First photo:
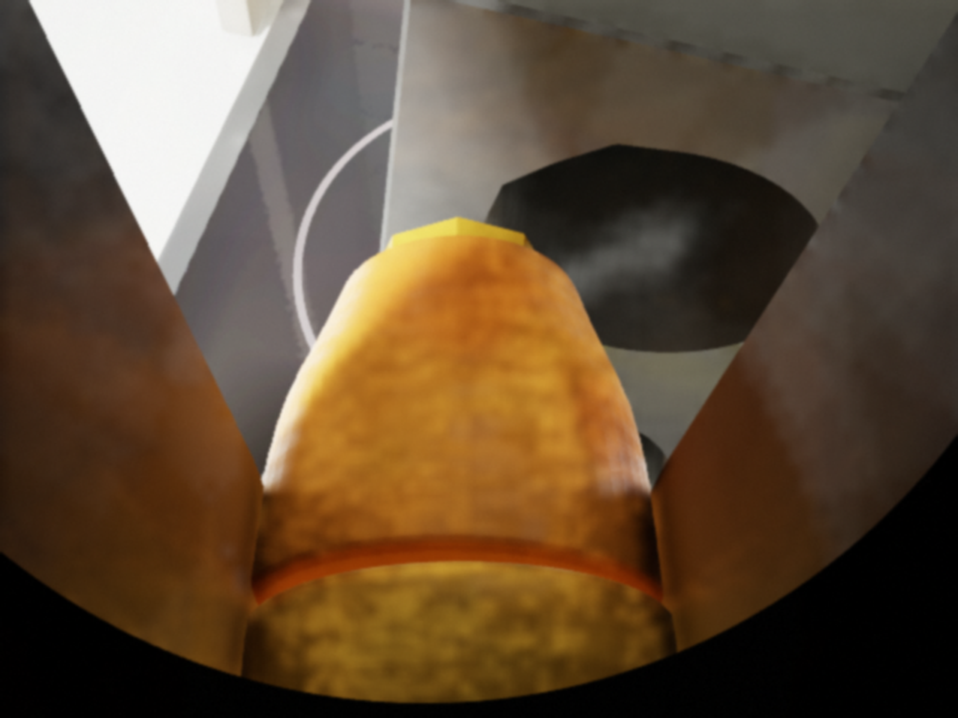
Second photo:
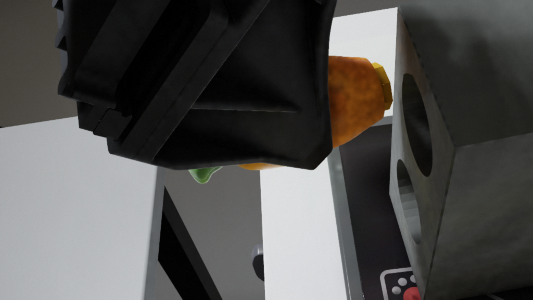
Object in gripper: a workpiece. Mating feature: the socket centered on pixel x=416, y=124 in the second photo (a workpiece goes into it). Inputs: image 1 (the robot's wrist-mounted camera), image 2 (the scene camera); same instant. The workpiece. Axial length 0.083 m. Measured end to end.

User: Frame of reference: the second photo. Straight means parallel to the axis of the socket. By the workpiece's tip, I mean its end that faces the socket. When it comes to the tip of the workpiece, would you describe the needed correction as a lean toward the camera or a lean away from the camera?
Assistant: Toward

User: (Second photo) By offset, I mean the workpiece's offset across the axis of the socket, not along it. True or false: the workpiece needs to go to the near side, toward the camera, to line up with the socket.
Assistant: True

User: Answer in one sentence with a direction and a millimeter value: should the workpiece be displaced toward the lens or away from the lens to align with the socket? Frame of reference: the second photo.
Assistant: It should be displaced 11.8 mm toward the lens.

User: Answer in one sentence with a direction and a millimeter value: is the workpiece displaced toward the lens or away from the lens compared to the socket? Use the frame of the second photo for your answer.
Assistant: It is displaced 11.8 mm away from the lens.

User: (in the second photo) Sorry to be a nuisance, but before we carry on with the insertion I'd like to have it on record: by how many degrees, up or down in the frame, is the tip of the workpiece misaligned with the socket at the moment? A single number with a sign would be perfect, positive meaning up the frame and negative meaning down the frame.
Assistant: +4°

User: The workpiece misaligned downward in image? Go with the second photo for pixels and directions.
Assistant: No
